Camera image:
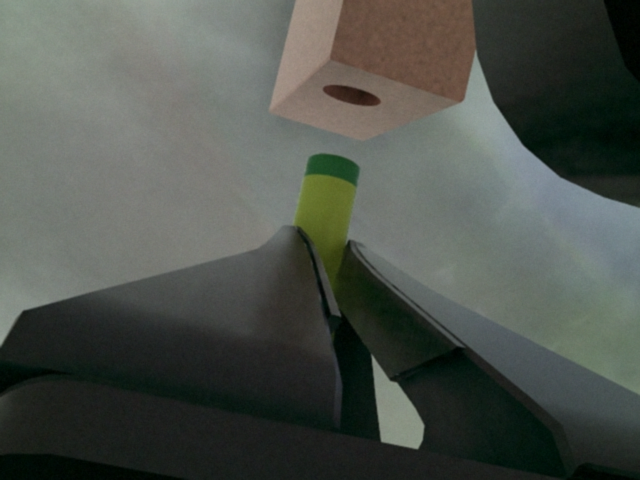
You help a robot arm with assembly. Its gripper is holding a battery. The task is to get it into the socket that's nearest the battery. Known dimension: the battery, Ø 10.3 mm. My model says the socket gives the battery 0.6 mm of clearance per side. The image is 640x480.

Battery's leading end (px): (335, 157)
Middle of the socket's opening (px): (351, 95)
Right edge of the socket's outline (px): (380, 102)
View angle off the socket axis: 75°
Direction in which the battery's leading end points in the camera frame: [0.20, -0.95, 0.22]
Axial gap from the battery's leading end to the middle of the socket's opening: 12.7 mm
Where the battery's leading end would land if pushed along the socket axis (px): (350, 92)
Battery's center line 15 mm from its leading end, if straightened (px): (316, 235)
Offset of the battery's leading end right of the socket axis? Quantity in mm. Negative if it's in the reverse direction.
-0.3
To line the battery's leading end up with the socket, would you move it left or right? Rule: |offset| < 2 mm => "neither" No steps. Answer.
neither
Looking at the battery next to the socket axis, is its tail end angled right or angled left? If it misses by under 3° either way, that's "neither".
neither
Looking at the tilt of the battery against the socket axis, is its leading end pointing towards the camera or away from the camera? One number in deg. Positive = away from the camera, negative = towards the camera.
10
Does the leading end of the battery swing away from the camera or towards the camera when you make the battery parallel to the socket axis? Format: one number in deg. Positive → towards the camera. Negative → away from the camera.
10
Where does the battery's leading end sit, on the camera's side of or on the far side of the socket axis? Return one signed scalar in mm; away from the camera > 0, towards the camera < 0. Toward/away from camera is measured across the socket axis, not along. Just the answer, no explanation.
-1.8
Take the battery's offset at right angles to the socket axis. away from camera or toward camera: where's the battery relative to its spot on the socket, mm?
toward camera, 1.8 mm
